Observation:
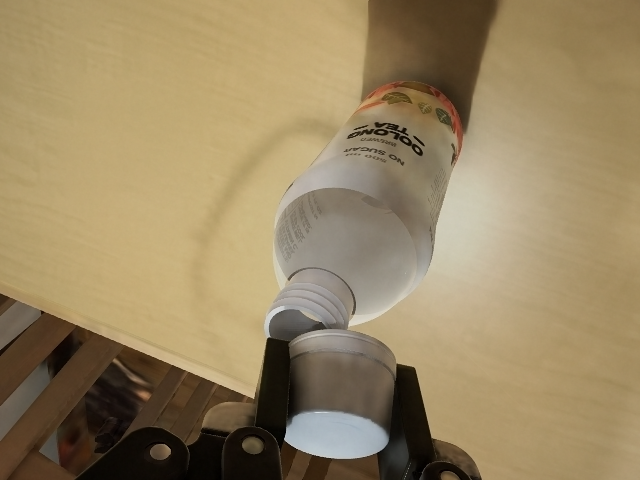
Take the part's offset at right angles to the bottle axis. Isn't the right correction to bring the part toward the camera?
No
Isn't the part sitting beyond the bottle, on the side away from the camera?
No
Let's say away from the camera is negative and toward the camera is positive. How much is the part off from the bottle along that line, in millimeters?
+11.5 mm
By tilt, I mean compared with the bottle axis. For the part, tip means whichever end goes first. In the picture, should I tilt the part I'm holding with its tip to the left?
No
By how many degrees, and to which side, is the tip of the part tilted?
16° to the left
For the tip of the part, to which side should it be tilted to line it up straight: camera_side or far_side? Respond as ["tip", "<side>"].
["tip", "far_side"]
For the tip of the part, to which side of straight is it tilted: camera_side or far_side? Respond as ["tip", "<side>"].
["tip", "camera_side"]
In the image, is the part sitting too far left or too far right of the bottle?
Right
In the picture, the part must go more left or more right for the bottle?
More left
